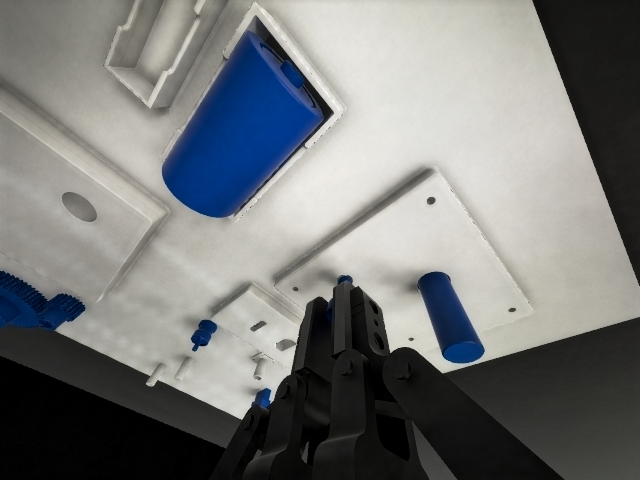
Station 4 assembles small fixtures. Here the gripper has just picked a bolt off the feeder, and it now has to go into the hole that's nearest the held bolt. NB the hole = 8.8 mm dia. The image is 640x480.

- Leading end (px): (345, 281)
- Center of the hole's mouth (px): (344, 280)
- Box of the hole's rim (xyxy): [337, 274, 352, 286]
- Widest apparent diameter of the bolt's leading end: 14 px
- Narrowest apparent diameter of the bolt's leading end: 11 px
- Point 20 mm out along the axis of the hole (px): (344, 307)
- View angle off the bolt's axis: 36 degrees
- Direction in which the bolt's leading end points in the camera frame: [0.20, -0.43, 0.88]
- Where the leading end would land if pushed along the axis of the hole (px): (345, 280)

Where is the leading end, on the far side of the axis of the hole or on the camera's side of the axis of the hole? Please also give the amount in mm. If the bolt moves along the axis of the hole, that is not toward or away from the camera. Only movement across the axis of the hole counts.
0 mm

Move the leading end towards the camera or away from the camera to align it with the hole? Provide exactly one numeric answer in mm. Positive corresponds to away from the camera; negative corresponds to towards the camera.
0

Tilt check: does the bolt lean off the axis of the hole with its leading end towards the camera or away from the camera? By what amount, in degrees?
7 degrees away

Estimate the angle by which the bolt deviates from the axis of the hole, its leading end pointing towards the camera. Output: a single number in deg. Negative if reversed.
-7
